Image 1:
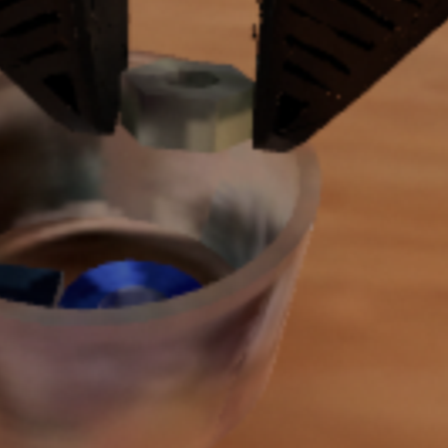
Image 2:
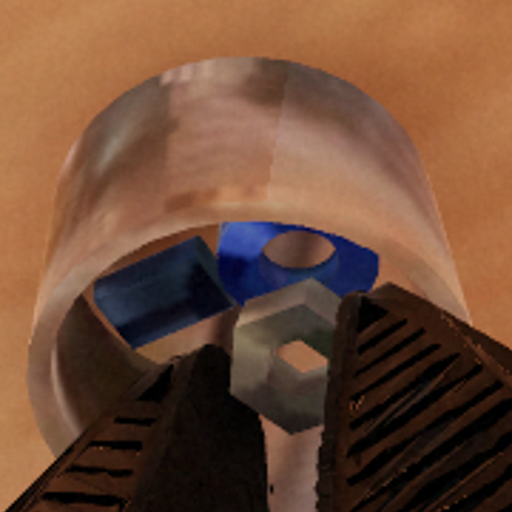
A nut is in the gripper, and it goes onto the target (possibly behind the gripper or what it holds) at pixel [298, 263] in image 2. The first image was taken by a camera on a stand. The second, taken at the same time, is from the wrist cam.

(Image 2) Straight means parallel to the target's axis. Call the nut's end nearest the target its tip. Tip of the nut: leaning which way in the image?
Right

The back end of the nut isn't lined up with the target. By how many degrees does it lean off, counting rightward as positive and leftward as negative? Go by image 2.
-8.8°

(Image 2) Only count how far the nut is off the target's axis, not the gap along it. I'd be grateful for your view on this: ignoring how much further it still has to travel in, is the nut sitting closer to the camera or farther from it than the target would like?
closer

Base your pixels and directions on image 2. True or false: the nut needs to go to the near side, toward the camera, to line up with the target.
False

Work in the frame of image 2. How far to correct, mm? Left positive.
0.8 mm

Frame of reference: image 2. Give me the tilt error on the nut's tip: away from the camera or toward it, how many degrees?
Away from the camera, 13.5°
